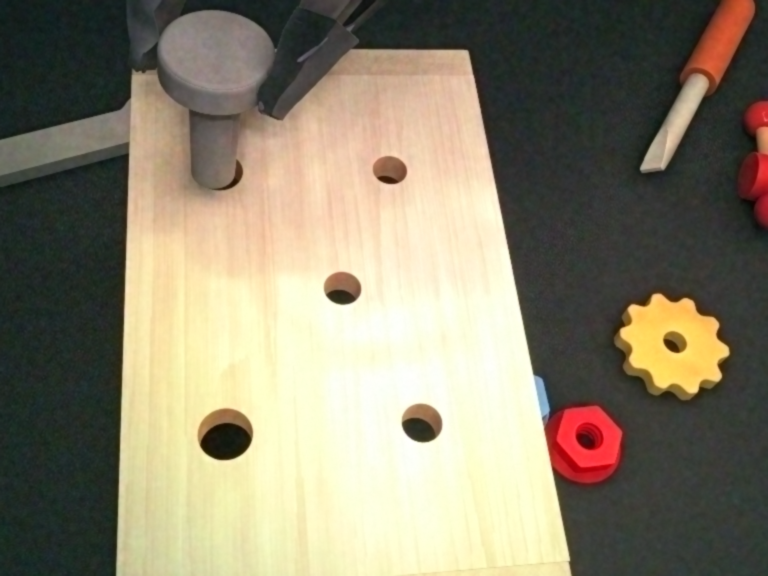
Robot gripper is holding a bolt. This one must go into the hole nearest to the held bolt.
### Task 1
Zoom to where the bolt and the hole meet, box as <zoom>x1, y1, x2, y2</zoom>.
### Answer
<zoom>120, 90, 310, 280</zoom>
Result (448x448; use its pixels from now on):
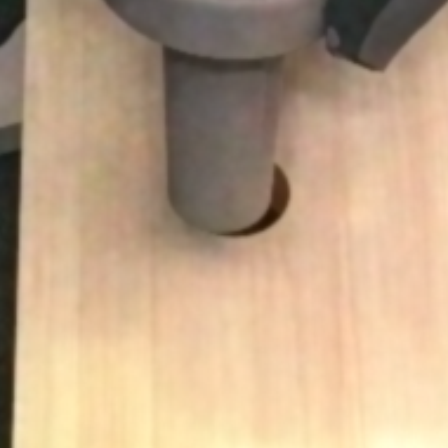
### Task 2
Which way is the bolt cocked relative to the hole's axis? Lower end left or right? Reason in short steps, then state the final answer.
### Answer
Lower end at [219, 195]
30 mm back along its center line: [224, 45]
If it were straight, that would be at [209, 57]
The difference has a component of 15.5 px right
At about 7.8 px/mm, that's 15.5 / 7.8 = 2.0 mm
Its upper end leans asin(2.0 / 30) = 4° that way, so its lower end points left
Final answer: Left
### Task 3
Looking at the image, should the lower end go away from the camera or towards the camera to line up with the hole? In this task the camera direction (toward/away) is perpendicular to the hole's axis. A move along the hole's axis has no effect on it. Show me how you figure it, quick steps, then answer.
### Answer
Lower end at [219, 195], hole at [235, 192]
Gap along the axis ≈ 4.4 mm
Pushed straight in, it lands at [220, 213]
Its miss has a component of 20.3 px towards the camera
Scale that way ≈ 5.67 px/mm
Offset = 20.3 / 5.67 = 3.6 mm
Final answer: Away
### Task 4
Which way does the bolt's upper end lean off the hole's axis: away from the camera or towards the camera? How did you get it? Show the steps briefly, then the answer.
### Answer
If it were straight, the bolt would be seen about 36° from end-on
It's seen about 40° from end-on
Its upper end leans 40 - 36 = 4° away from the camera, so its lower end points towards the camera
Final answer: Away
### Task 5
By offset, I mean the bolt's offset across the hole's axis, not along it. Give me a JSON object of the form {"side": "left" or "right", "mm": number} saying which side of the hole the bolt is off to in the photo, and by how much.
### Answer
{"side": "left", "mm": 2.2}
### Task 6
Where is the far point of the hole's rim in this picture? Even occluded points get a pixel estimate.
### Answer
[232, 148]
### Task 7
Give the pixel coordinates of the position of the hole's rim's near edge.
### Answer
[238, 236]
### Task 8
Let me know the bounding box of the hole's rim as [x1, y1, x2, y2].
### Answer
[181, 148, 289, 236]
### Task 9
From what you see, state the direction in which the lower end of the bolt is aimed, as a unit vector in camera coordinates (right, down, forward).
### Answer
[-0.17, 0.55, 0.82]
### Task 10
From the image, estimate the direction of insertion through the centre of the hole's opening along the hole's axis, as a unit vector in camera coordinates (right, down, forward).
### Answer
[-0.12, 0.49, 0.87]
